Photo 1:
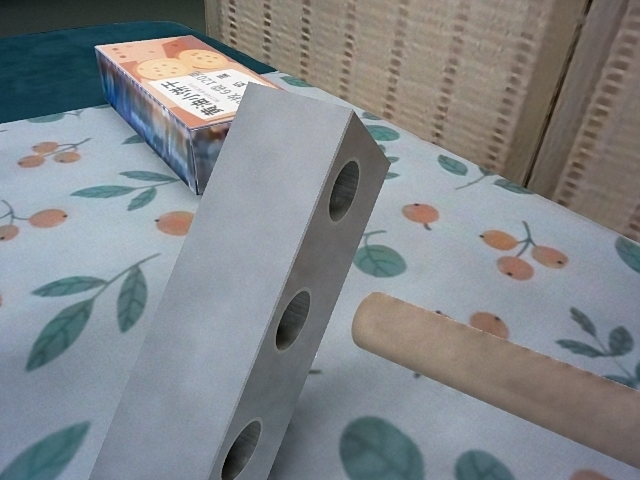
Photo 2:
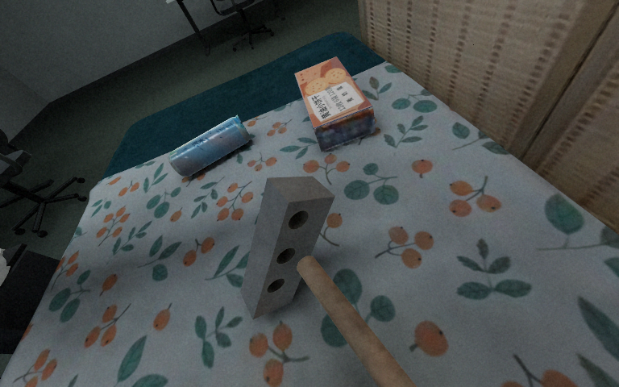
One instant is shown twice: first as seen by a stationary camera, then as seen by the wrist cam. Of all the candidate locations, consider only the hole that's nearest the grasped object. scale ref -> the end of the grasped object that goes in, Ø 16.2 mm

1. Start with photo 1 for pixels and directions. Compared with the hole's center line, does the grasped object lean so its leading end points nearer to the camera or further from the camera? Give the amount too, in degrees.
further, 1 deg

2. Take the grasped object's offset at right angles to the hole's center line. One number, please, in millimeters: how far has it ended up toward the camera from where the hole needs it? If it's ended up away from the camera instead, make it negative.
-4.1 mm

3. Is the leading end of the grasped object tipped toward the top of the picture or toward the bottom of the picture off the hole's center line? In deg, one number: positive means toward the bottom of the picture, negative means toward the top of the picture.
1

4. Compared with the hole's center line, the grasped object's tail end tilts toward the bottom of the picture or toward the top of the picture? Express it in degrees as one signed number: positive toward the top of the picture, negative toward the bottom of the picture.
1

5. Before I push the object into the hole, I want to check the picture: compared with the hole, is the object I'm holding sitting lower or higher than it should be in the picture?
higher
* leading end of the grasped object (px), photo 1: [356, 314]
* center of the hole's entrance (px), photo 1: [293, 320]
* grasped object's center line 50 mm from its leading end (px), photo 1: [545, 391]
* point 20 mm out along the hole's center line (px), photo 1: [358, 350]
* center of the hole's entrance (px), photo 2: [286, 256]
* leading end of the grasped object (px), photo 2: [303, 260]
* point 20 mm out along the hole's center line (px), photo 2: [298, 274]
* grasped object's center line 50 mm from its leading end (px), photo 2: [344, 315]
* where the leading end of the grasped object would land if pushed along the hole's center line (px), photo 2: [293, 247]
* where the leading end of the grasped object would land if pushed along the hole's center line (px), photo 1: [310, 294]

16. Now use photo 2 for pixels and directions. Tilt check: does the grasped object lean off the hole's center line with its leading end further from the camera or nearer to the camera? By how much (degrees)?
further, 1 deg

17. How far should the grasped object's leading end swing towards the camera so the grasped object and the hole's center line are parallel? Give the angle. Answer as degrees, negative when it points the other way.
1
